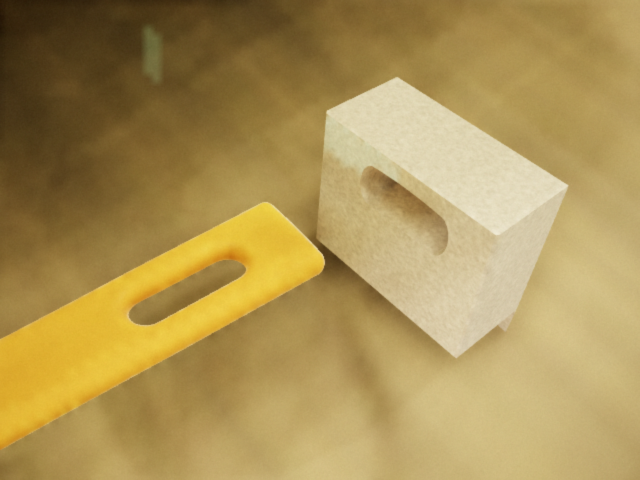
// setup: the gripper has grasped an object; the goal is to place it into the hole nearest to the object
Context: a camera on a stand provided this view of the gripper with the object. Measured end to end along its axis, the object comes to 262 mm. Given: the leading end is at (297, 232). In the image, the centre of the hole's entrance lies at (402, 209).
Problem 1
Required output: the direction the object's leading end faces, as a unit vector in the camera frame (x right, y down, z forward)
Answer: [0.79, -0.42, 0.45]
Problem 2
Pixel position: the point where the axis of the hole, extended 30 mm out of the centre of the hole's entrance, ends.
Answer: (306, 268)
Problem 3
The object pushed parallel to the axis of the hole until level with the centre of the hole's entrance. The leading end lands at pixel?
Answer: (381, 183)
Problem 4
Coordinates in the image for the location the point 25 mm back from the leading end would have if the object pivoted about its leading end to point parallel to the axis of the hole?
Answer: (203, 286)
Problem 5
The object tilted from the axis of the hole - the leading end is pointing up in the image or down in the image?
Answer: down
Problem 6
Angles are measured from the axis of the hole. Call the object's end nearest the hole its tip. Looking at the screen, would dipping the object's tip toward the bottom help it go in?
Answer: No
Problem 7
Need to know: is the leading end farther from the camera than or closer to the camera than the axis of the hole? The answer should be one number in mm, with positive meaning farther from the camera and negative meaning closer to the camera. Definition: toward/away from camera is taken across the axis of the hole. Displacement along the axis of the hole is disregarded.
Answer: 2
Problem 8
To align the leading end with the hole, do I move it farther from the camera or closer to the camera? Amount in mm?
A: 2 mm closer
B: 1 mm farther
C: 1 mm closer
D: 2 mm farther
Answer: A
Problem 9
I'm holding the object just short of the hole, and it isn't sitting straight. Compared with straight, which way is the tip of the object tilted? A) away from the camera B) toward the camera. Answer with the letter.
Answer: B
